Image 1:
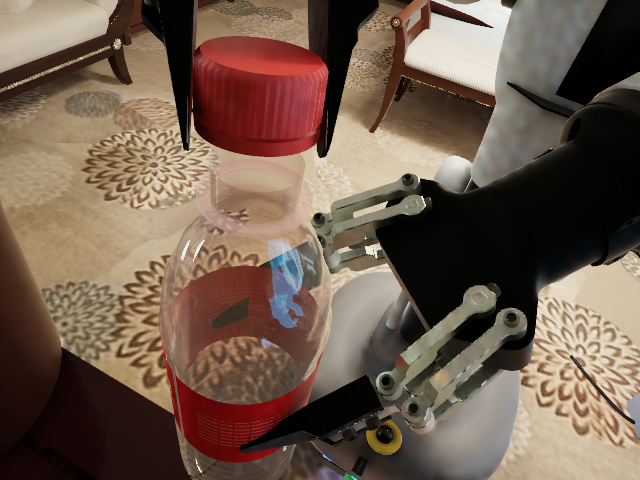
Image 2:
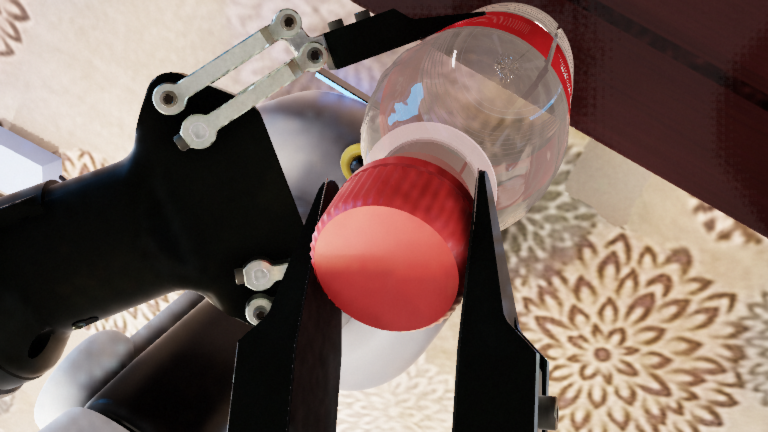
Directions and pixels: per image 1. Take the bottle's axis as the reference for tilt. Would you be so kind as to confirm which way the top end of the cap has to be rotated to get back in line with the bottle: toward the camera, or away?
Toward

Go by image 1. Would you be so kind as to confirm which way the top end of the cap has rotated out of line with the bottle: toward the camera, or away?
Away

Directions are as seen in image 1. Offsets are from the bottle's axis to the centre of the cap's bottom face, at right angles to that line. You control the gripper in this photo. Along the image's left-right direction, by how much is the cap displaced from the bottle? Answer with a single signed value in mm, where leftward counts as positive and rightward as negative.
+1 mm

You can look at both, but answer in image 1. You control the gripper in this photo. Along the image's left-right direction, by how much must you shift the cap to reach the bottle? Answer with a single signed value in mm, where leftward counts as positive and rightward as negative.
-1 mm

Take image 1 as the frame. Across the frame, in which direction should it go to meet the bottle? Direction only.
right
